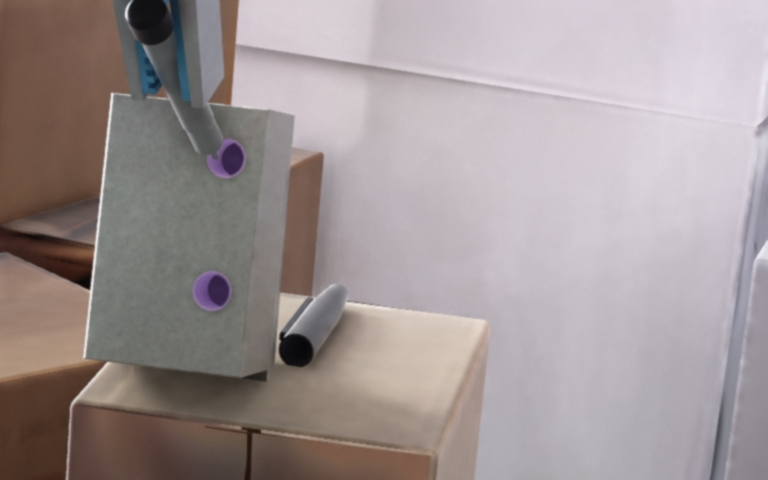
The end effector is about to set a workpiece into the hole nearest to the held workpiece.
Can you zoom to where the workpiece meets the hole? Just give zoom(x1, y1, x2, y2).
zoom(160, 90, 270, 200)
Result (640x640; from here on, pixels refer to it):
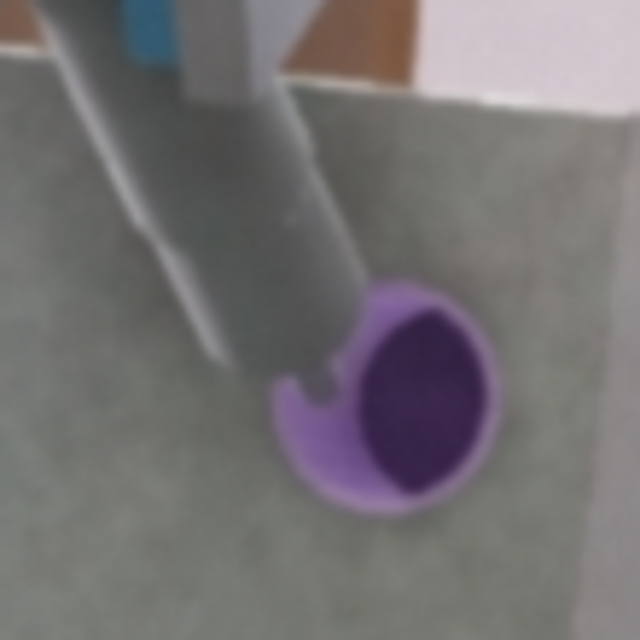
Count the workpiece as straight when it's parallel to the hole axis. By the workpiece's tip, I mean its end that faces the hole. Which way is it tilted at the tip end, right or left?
right
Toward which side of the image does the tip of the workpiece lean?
Right
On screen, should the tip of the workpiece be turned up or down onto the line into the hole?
up
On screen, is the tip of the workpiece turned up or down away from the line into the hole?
down
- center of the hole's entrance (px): (385, 396)
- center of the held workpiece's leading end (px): (326, 396)
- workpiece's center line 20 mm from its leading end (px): (231, 195)
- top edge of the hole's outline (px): (385, 292)
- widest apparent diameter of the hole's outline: 209 px
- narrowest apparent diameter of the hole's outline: 201 px
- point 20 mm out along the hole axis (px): (298, 385)
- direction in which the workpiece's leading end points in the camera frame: [0.18, 0.47, 0.86]
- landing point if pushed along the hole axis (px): (327, 396)
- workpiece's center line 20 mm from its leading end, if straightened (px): (237, 385)
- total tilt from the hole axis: 29°
